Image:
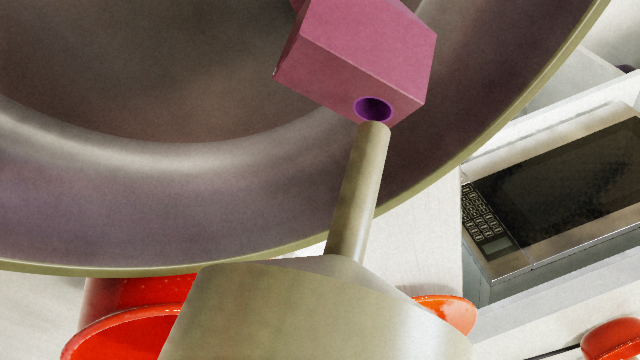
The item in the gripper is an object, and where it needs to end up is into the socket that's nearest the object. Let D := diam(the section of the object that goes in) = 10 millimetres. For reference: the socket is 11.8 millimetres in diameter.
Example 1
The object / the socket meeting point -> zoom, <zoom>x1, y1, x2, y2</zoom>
<zoom>300, 60, 490, 250</zoom>
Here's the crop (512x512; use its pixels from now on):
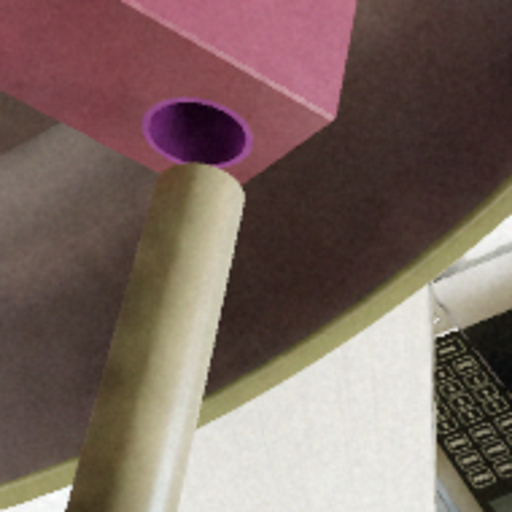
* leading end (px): (199, 194)
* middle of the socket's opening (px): (196, 134)
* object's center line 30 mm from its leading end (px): (141, 427)
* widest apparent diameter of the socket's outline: 99 px
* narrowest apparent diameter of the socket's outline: 60 px
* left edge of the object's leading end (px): (155, 184)
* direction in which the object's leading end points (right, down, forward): [0.26, -0.81, 0.52]
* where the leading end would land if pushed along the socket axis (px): (217, 118)
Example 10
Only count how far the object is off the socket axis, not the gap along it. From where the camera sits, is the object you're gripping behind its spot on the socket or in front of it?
In front
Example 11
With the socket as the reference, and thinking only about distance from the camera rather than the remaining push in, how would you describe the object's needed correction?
Further from the camera
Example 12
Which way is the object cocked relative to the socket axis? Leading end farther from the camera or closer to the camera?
farther
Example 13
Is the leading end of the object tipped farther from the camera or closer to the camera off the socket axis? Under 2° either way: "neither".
farther
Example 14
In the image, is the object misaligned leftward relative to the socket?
No
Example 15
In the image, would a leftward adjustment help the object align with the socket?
Yes
